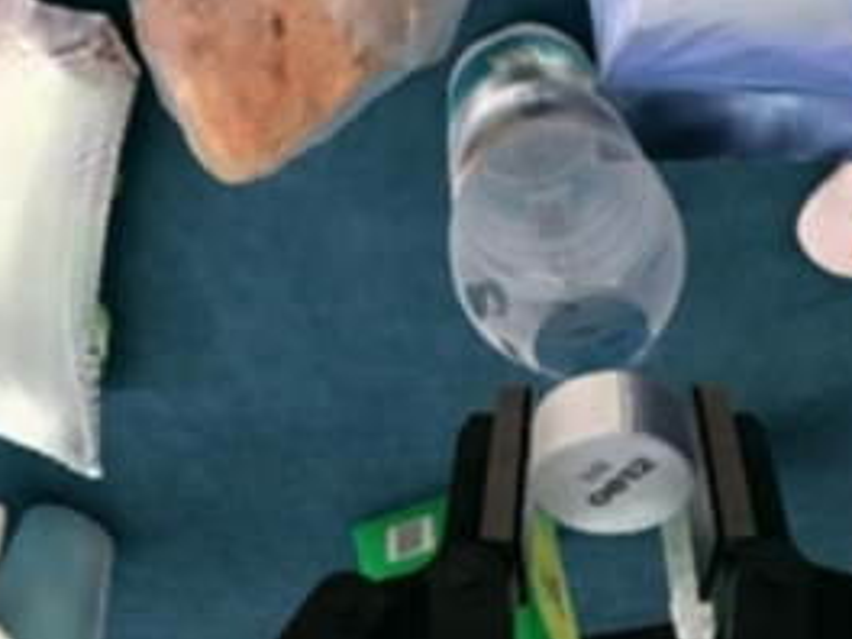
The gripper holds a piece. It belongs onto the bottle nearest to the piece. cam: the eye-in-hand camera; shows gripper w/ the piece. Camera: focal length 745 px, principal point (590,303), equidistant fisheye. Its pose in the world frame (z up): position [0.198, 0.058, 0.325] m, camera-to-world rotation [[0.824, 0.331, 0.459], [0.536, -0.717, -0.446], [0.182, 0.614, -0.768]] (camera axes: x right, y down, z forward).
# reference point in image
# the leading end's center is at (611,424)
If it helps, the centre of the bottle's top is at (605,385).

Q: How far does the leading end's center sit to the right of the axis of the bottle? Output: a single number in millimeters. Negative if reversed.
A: -1.0
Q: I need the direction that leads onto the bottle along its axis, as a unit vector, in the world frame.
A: [0.00, 0.00, -1.00]
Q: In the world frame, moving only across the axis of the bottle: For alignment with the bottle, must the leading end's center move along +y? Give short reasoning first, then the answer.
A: Move right ≈ 1.0 mm, along [0.71, 0.70, 0.00]
Move to the far side ≈ -3.3 mm, along [0.70, -0.71, 0.00]
y: 1.0 × 0.7 + -3.3 × -0.71 = 3.0 mm
So: yes
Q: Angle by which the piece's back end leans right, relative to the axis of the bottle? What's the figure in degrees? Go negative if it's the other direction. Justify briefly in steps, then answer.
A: Leading end at (611,424)
10 mm back along its center line: (613,464)
If it were straight, that would be at (622,463)
The difference has a component of 9.2 px left
At about 5.39 px/mm, that's 9.2 / 5.39 = 1.7 mm
Its back end leans asin(1.7 / 10) = 10° that way, so its leading end points right
So: -10
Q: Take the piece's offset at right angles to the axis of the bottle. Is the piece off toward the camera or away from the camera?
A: away from the camera
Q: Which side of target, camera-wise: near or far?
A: Far.
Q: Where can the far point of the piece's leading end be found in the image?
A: (624,472)
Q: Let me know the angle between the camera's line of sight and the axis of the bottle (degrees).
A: 46
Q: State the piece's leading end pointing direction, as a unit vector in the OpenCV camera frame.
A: [-0.01, -0.62, 0.79]
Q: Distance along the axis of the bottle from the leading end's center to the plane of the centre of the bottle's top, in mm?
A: 7.5 mm
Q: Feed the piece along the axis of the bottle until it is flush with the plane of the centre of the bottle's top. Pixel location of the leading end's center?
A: (604,397)
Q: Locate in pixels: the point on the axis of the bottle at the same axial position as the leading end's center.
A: (613,412)
